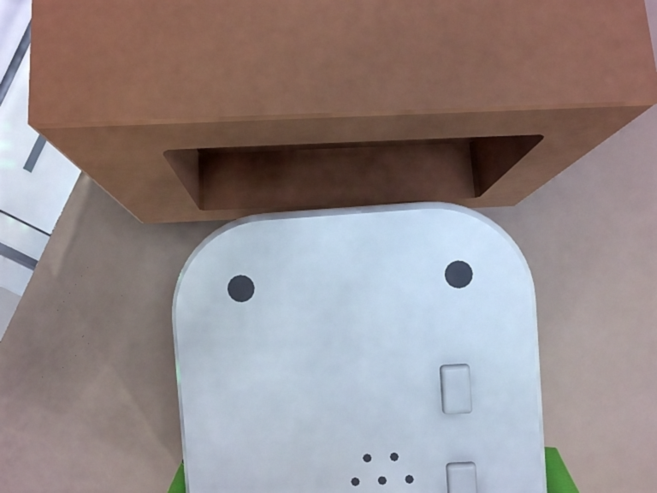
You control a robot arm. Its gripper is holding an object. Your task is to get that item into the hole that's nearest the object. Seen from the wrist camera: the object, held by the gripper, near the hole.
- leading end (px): [346, 209]
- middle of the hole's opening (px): [348, 178]
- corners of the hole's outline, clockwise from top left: [159, 149], [548, 134], [478, 197], [200, 210]
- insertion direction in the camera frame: [-0.06, -0.98, 0.18]
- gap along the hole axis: 6.6 mm
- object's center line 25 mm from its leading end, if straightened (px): [353, 314]
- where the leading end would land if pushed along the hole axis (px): [344, 182]
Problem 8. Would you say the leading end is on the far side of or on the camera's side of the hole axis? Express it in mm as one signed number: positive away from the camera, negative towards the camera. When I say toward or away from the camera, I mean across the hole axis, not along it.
+3.6
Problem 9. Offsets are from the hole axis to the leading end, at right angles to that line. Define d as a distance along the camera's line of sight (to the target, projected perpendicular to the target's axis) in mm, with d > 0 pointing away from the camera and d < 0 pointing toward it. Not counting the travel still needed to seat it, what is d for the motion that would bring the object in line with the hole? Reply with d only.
-3.6
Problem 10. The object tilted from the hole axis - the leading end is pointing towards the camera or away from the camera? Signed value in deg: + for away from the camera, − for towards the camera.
-13
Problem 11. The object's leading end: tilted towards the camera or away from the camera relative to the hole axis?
towards
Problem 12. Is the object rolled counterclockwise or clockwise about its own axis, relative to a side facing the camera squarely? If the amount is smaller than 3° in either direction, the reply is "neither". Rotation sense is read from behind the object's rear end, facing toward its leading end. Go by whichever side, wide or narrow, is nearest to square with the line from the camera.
neither
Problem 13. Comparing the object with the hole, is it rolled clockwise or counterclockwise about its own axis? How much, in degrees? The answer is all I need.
7° counterclockwise
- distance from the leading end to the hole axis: 3.8 mm
